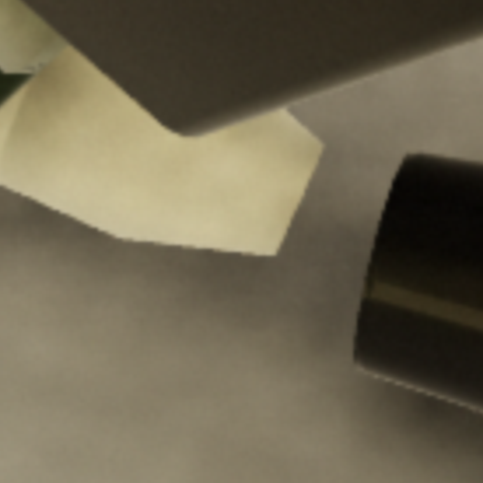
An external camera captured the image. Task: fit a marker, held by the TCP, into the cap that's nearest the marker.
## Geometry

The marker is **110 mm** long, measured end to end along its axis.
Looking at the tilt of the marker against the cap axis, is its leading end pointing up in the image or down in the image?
Down
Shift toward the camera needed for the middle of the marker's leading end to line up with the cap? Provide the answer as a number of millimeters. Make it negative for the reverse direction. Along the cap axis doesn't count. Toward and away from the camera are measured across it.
0.4
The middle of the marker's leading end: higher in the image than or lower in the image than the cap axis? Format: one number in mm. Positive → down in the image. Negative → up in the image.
-2.5
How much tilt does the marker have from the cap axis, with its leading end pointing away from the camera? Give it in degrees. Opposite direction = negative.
9.2
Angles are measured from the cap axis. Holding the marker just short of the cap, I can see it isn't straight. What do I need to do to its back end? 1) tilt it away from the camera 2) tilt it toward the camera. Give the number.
1
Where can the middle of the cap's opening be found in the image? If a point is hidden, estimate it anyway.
(388, 261)
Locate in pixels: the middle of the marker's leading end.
(299, 201)
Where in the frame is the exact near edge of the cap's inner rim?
(375, 259)
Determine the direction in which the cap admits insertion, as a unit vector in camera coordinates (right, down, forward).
[0.96, 0.25, -0.13]
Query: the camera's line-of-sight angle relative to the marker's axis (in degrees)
89.9
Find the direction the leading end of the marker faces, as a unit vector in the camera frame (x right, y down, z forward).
[0.91, 0.41, 0.05]
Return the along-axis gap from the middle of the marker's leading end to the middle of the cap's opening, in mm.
6.8
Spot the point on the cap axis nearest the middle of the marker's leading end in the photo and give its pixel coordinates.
(289, 237)
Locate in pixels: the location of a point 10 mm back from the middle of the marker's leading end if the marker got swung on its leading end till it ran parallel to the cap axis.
(156, 166)
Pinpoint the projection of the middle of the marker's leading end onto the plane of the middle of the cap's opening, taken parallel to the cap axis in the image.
(398, 225)
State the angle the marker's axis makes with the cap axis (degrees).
14.1
